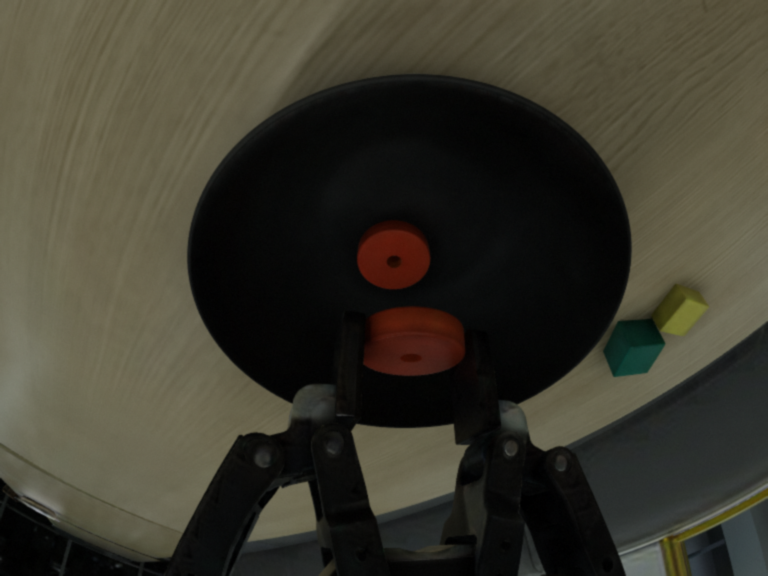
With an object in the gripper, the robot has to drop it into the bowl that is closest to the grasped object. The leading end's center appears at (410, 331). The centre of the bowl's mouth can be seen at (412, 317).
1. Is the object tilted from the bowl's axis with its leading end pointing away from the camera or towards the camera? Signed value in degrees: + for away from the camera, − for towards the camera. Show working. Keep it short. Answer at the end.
If it were straight, the object would be seen about 48° from end-on
It's seen about 64° from end-on
Its back end leans 64 - 48 = 16° away from the camera, so its leading end points towards the camera
Answer: -16
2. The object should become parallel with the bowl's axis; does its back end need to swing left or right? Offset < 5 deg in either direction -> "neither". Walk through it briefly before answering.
Leading end at (410, 331)
10 mm back along its center line: (411, 357)
If it were straight, that would be at (411, 353)
The difference has a component of 0.7 px left
At about 2.97 px/mm, that's 0.7 / 2.97 = 0.2 mm
Its back end leans asin(0.2 / 10) = 1° that way, so its leading end points right
Answer: neither
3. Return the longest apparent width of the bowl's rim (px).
437
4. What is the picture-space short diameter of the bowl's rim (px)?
342
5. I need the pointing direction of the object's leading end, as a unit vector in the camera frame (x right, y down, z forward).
[0.02, -0.84, 0.54]
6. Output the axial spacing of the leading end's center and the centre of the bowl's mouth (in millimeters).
8.2
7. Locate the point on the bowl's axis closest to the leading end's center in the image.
(413, 333)
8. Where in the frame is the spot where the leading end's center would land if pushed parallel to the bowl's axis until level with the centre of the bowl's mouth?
(410, 314)
